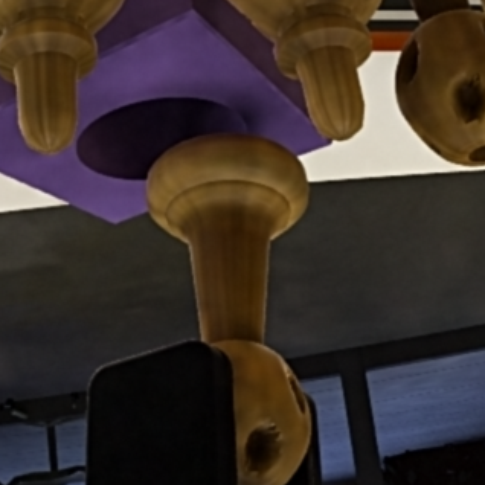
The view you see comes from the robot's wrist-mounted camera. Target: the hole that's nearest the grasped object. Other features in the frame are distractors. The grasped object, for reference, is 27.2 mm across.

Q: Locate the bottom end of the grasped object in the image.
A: [226, 177]
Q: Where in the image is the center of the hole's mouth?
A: [161, 142]
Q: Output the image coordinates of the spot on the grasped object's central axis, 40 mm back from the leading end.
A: [235, 406]
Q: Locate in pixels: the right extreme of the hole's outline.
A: [246, 130]
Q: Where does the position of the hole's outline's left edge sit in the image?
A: [77, 156]
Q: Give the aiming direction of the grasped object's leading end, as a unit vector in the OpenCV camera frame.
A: [-0.02, -0.90, 0.44]
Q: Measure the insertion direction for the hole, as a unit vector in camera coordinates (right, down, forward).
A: [-0.14, -0.95, 0.29]
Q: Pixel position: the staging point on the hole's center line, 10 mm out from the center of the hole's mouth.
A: [168, 193]
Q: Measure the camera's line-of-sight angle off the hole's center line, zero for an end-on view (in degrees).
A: 62°
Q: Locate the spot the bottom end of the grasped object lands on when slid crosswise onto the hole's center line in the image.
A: [168, 191]
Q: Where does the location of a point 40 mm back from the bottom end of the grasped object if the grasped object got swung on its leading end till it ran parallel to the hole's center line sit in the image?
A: [264, 412]
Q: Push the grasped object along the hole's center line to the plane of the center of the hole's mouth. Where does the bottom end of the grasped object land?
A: [218, 128]
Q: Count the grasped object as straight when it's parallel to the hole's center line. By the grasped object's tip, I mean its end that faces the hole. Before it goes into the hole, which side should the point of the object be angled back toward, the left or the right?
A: It should be angled back toward the left.
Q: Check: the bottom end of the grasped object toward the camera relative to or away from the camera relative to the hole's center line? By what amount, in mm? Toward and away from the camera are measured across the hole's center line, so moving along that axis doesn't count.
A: toward, 2 mm
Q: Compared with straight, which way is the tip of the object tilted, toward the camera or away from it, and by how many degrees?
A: Away from the camera, 9°
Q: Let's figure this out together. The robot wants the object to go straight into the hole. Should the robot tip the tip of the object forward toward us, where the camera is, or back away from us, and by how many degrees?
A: Forward toward us, 9 degrees.
